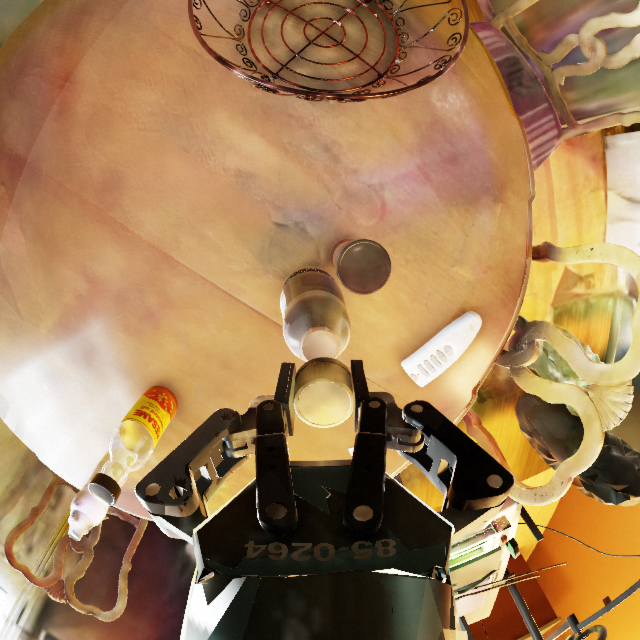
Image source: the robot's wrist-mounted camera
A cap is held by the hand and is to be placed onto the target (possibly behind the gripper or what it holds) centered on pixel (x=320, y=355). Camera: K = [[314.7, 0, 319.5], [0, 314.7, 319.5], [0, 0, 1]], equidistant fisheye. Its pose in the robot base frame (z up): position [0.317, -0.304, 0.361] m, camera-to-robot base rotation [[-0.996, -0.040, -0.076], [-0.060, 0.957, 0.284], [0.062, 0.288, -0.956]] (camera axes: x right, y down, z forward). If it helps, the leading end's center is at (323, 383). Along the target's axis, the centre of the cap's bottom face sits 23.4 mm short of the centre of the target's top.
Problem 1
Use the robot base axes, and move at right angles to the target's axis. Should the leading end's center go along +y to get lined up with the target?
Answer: No

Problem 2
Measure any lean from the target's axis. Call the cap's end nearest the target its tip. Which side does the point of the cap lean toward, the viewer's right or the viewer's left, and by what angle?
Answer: The viewer's right, 3°

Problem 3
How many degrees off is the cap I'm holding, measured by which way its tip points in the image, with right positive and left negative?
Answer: 3°

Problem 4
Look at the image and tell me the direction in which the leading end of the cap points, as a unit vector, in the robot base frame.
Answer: [-0.05, -0.08, -1.00]

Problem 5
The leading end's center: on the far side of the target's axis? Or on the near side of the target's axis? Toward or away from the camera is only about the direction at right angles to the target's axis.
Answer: Far side

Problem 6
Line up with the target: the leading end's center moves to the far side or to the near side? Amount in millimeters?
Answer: 7.2 mm to the near side

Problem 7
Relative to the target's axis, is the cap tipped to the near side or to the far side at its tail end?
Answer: Far side

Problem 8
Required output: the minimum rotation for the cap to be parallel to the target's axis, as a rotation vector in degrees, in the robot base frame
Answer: [4, -3, 0]

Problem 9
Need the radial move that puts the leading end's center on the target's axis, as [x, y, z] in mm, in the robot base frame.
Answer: [0.7, -7.2, 0.0]

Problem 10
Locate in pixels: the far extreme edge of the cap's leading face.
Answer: (327, 406)

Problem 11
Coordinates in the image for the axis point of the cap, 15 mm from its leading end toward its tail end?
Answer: (323, 398)

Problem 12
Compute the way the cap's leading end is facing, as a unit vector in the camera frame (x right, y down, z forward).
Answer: [-0.01, -0.36, 0.93]

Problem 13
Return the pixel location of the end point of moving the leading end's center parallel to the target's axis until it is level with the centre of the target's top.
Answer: (320, 365)

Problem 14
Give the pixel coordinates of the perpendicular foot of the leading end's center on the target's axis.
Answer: (322, 371)
